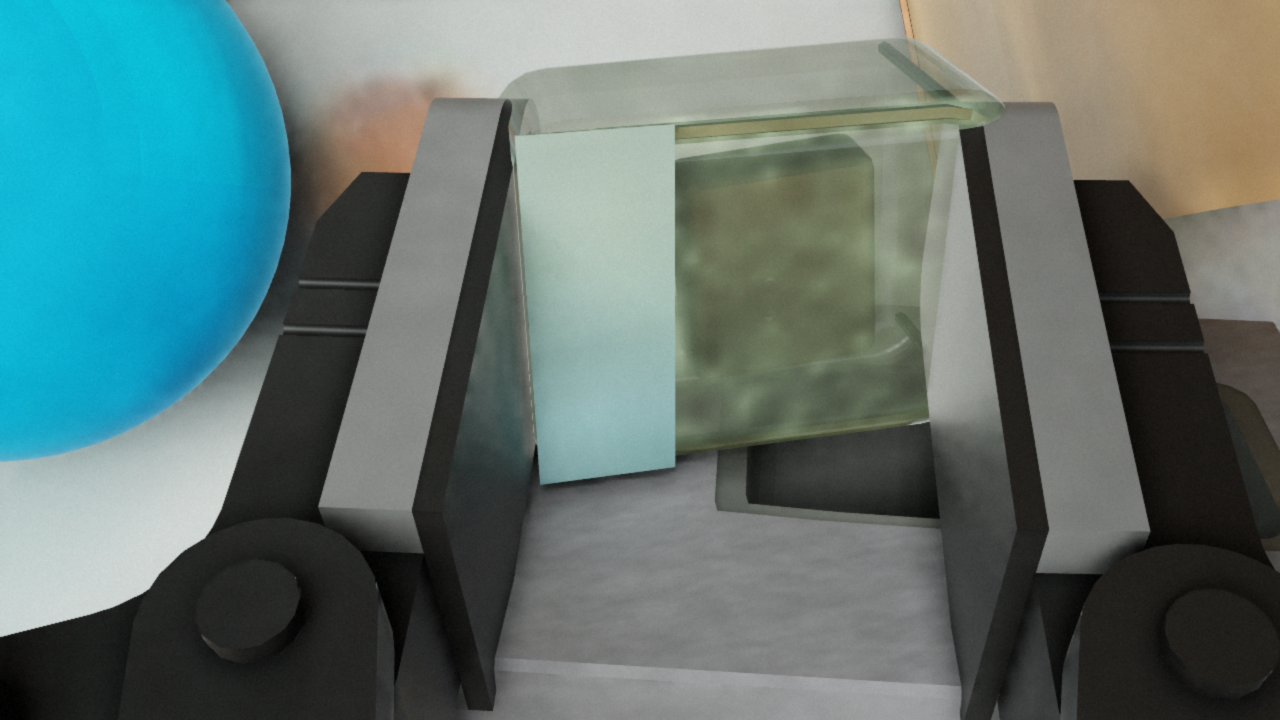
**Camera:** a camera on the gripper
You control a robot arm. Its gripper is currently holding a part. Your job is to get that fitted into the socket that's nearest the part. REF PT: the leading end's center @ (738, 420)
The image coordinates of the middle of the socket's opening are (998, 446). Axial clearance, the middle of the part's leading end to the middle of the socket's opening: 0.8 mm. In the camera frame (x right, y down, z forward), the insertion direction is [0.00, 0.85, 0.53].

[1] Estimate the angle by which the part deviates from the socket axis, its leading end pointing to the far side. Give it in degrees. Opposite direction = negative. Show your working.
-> If it were straight, the part would be seen about 55° from end-on
It's seen about 55° from end-on
Its tail end leans 55 - 55 = 0°
Final answer: 0
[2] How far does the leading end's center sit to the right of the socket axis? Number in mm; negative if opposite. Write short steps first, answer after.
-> Leading end at (738, 420), socket at (998, 446)
Gap along the axis ≈ 0.8 mm
Pushed straight in, it lands at (738, 428)
Its miss has a component of 260.3 px left
Scale that way ≈ 12.89 px/mm
Offset = 260.3 / 12.89 = 20.2 mm
Final answer: -20.2
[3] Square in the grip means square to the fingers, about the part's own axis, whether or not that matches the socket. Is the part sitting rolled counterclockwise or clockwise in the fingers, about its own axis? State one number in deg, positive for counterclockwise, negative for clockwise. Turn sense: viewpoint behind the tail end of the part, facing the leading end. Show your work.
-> Across its leading end, its midline runs from (531, 450) to (936, 390)
Square in the fingers, that would run from (531, 417) to (950, 422)
So it's rolled about 16° counterclockwise
Final answer: +16
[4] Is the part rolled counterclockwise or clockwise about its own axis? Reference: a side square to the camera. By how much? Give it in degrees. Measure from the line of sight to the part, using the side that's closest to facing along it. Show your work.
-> Across its leading end, its midline runs from (531, 450) to (936, 390)
Square to the camera, that would run from (531, 419) to (950, 420)
So it's rolled about 15° counterclockwise
Final answer: Counterclockwise, 15°
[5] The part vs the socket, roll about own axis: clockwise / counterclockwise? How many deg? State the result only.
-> Counterclockwise, 16°
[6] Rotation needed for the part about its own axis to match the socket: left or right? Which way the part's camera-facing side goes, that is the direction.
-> Left
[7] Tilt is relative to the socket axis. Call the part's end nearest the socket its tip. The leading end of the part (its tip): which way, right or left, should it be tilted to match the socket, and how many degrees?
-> Left, 2°
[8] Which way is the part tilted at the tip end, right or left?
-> Right
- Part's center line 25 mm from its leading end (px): (739, 124)
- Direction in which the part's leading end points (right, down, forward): [0.04, 0.84, 0.54]
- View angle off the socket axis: 56°
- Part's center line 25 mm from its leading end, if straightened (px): (752, 124)
